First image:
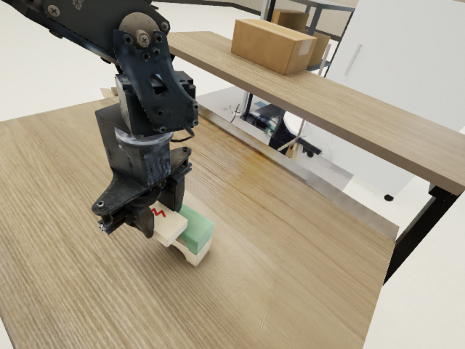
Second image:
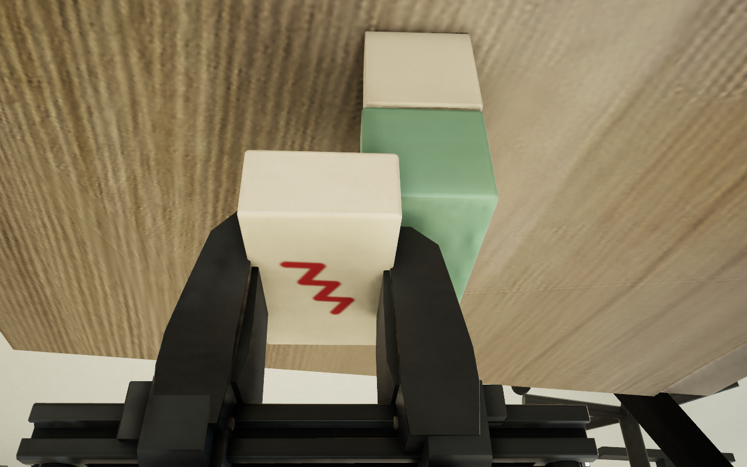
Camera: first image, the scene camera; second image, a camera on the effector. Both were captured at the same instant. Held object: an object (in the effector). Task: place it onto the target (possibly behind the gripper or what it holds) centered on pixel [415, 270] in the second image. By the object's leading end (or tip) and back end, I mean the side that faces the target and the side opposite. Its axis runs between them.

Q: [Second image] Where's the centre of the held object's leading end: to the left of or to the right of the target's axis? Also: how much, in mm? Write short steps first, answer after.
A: Leading end at (324, 235), target at (415, 270)
Gap along the axis ≈ 2.5 mm
Pushed straight on, it lands at (324, 226)
Its miss has a component of 89.6 px to the left
Scale that way ≈ 4.04 px/mm
Offset = 89.6 / 4.04 = 22.2 mm
So: 22.2 mm left
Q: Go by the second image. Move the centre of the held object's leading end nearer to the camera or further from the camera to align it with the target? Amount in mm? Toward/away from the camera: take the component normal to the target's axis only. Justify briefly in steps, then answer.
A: The second image: leading end at (324, 235), target at (415, 270)
The first image: leading end at (155, 221), target at (184, 217)
Let g be the gap along the axis, d the offset away from the second image's camera, and s the offset to the right in the second image
s ≈ -22.2 mm
In the second image it looks -9.4 mm out along the axis: 0.85 g + 0.52 d + 0.04 s = -9.4
In the first image it looks -29.2 mm across the axis (right is positive): 0.83 d + 0.56 s = -29.2
Solving: g = 2.3 mm, d = -20.2 mm
So: 20.2 mm further
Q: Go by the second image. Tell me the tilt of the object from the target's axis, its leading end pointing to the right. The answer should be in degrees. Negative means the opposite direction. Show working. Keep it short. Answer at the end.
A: Leading end at (324, 235)
10 mm back along its center line: (323, 273)
If it were straight, that would be at (323, 272)
The difference has a component of 0.1 px to the right
At about 4.51 px/mm, that's 0.1 / 4.51 = 0.0 mm
Its back end leans asin(0.0 / 10) = 0° that way
So: 0
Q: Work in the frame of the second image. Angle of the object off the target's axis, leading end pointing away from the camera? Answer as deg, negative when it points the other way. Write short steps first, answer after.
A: If it were straight, the object would be seen about 55° from end-on
It's seen about 58° from end-on
Its back end leans 58 - 55 = 3° further from the camera, so its leading end points nearer to the camera
So: -3
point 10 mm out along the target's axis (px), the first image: (184, 211)
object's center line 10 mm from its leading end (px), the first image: (155, 215)
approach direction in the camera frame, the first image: [-0.17, 0.73, 0.67]
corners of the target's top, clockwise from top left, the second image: (361, 195), (501, 198), (454, 323), (352, 322)
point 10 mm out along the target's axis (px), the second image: (417, 304)
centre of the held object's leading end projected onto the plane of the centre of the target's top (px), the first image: (155, 222)
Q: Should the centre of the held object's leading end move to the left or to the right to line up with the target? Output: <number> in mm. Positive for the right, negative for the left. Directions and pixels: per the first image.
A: 29.8
